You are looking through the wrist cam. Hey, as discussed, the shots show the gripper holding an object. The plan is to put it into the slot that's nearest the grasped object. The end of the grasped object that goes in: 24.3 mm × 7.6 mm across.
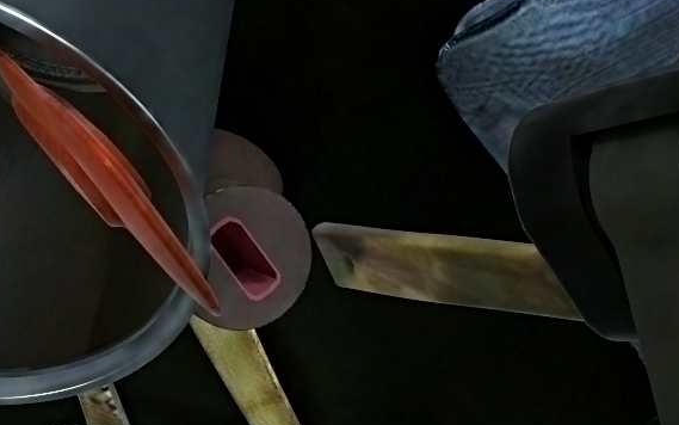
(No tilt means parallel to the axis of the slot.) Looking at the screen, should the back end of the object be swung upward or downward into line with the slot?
downward

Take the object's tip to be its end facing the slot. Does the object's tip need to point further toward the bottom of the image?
No

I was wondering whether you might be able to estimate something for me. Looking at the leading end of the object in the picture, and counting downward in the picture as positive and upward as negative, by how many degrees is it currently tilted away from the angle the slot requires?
+5°

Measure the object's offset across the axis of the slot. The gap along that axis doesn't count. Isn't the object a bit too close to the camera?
No

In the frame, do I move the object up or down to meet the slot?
down

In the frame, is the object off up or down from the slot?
up

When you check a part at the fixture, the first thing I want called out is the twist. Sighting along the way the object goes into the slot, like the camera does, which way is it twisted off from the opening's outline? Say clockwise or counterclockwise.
clockwise

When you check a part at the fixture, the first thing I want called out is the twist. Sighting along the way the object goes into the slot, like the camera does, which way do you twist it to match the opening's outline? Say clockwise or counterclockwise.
counterclockwise

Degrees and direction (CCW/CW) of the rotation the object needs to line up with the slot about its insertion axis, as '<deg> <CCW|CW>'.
11 CCW
